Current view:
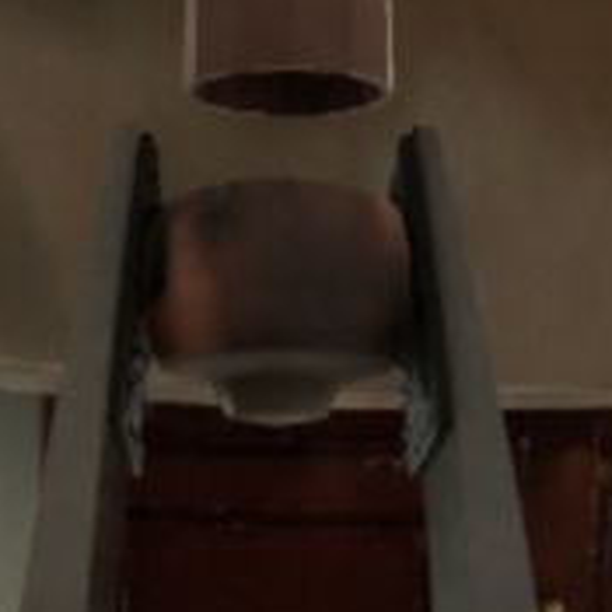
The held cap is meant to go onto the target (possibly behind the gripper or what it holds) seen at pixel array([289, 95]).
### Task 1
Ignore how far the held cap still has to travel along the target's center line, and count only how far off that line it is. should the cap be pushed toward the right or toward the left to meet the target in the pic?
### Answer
toward the right
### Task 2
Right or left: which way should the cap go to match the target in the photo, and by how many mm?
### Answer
Right, 2 mm
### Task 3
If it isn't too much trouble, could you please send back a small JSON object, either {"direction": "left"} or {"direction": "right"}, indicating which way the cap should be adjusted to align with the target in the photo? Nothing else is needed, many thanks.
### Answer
{"direction": "right"}
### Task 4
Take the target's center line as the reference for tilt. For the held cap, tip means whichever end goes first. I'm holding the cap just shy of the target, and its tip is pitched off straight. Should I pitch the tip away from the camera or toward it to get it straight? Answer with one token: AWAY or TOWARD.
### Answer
TOWARD
